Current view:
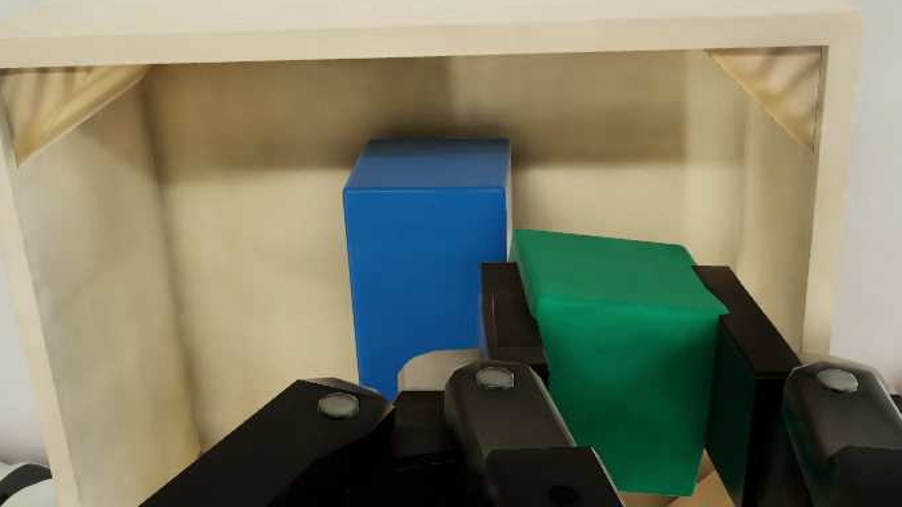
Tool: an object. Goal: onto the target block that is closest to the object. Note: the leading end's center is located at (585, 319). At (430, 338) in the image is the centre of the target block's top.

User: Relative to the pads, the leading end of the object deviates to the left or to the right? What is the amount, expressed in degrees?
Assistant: 1.5 deg left

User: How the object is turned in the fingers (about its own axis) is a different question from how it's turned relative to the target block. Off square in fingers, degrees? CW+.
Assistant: +6.1°

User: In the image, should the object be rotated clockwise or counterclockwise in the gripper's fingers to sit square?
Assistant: counterclockwise

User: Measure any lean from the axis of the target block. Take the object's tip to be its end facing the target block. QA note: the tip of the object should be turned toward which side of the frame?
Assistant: Right

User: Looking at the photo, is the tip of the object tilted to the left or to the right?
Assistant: To the left.

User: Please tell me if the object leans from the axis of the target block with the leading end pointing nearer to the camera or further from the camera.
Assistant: Further

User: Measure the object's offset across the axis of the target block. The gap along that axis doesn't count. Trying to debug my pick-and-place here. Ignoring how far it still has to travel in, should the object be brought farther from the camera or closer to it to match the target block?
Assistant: Farther

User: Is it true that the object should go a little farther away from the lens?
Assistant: Yes

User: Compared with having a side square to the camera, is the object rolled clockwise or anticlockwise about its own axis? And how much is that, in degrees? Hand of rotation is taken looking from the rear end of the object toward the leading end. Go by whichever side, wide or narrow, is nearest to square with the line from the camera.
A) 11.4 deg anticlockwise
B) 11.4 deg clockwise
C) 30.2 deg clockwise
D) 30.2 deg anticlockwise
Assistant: C

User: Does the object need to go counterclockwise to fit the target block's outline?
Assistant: Yes

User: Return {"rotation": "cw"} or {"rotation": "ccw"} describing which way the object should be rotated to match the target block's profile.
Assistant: {"rotation": "ccw"}
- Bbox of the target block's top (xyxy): [338, 188, 513, 474]
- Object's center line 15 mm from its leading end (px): (601, 360)
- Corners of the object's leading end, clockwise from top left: (513, 226), (686, 244), (651, 406), (486, 391)
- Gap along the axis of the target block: 13 mm
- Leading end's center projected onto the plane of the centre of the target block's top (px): (584, 285)
